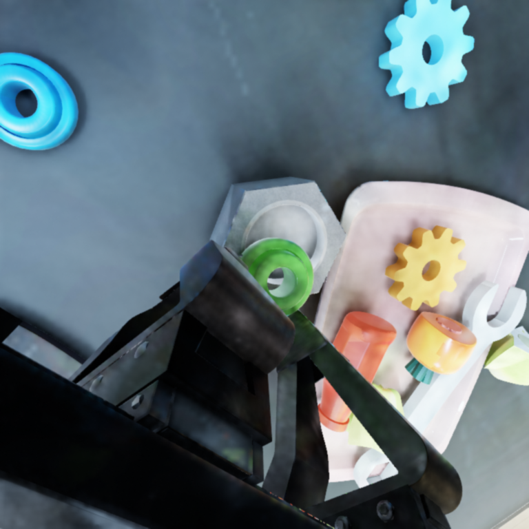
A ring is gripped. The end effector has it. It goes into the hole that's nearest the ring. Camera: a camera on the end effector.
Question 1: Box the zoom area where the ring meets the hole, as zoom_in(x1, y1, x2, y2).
zoom_in(200, 110, 430, 340)
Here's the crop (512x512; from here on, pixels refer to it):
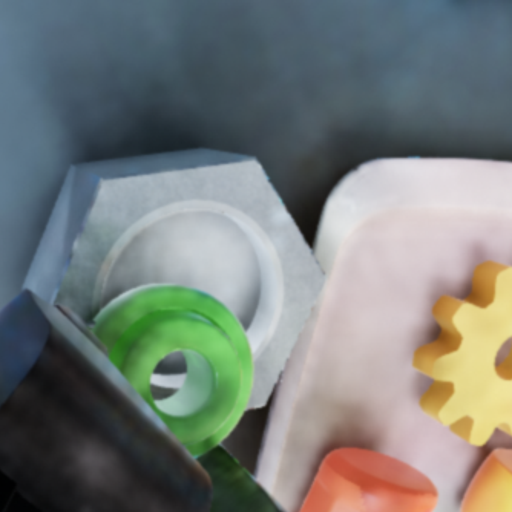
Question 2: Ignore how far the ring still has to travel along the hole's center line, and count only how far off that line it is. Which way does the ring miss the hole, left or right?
left
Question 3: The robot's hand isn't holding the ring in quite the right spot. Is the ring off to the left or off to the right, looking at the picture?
It's off to the left.
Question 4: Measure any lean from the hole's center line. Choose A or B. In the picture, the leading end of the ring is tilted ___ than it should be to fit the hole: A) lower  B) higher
A
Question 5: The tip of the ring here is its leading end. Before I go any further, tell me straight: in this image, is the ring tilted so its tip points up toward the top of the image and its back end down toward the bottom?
No
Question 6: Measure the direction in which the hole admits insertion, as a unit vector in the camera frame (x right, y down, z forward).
[-0.28, -0.31, 0.91]
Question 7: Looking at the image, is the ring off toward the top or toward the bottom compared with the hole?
It's off toward the bottom of the image.
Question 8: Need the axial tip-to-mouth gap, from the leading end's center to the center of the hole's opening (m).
0.009
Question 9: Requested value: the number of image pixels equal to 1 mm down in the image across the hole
4.7
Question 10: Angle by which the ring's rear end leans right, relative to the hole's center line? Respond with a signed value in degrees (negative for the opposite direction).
+2.7
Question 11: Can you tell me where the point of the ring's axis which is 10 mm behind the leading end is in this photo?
(176, 381)
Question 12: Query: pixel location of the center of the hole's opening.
(191, 302)
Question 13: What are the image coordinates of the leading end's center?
(158, 371)
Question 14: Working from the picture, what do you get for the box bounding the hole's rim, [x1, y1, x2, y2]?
[100, 208, 276, 388]
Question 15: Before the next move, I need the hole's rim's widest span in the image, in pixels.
188
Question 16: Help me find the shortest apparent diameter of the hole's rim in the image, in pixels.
168
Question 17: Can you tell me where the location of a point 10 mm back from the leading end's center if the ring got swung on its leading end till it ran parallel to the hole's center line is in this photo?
(174, 390)
